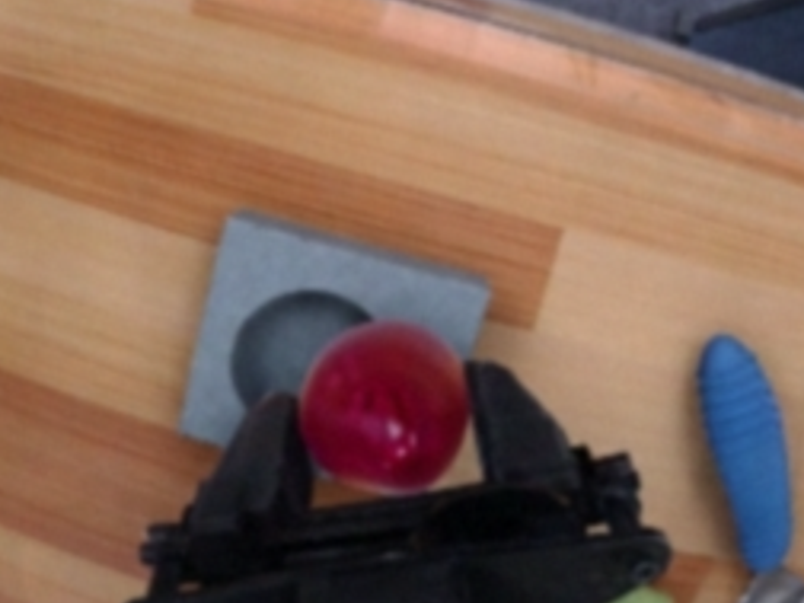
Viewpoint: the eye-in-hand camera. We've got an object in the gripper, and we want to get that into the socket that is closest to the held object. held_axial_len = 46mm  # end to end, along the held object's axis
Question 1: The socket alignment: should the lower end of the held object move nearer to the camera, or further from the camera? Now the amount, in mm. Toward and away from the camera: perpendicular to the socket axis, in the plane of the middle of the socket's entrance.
Nearer, 0.5 mm
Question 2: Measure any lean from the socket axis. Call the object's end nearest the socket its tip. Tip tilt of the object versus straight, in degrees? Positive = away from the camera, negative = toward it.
+6°
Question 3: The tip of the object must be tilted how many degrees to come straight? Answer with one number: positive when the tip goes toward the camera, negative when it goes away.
+6°
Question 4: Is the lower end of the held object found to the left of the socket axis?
No
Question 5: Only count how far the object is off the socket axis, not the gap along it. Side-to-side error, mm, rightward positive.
21.1 mm
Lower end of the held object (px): (386, 398)
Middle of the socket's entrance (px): (310, 369)
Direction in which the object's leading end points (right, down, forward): [0.03, 0.01, 1.00]
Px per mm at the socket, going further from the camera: 3.5
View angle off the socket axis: 20°
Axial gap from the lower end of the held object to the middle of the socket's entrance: 5.5 mm
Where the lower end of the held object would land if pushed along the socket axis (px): (387, 391)
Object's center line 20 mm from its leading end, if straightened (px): (383, 428)
